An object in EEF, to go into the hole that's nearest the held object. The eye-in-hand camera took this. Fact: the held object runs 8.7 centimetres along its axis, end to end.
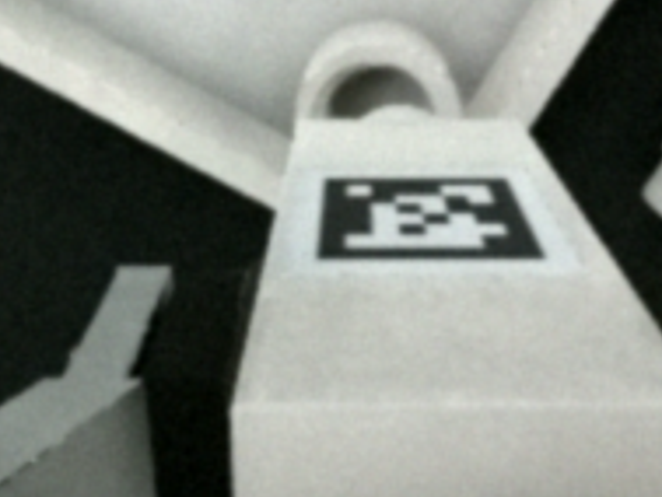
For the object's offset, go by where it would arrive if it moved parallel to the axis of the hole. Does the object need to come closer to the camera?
Yes.

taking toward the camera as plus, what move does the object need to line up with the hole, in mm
+1.3 mm

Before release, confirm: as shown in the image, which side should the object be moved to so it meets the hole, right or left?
Left

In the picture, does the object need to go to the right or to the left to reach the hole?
It needs to go to the left.

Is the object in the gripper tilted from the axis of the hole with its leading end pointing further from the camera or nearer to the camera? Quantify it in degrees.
0°
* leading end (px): (398, 160)
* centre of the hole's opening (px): (374, 121)
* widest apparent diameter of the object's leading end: 120 px
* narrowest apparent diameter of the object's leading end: 113 px
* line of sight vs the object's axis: 20°
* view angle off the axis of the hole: 17°
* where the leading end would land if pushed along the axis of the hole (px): (394, 126)
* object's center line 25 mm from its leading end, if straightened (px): (405, 222)
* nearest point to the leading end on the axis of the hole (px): (376, 155)
